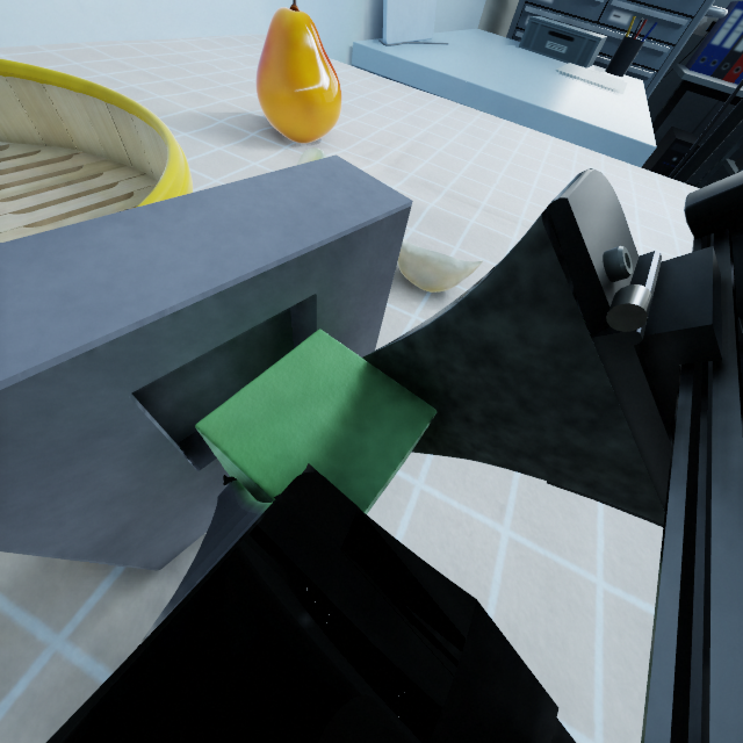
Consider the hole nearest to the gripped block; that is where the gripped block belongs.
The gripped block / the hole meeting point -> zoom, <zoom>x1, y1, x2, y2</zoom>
<zoom>0, 230, 440, 670</zoom>
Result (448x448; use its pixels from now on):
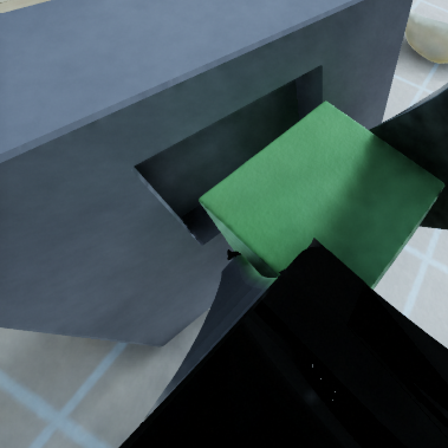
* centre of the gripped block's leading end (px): (278, 180)
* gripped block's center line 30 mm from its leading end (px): (371, 258)
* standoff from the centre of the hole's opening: 3.7 mm
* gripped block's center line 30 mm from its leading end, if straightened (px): (362, 268)
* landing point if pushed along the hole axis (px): (269, 171)

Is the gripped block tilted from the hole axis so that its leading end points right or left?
left

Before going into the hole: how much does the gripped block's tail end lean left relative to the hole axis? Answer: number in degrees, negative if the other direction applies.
-6

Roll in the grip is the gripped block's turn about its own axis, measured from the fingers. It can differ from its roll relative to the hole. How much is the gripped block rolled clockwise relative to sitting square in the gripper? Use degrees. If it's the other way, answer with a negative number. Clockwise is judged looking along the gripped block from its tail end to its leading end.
-1

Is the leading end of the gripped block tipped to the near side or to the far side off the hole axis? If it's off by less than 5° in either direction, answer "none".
none

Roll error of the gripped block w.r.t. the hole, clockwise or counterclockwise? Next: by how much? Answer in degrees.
0°

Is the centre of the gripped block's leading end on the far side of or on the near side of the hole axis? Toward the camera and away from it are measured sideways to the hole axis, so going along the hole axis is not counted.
far side

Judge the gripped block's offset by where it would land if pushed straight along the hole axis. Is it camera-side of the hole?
No.
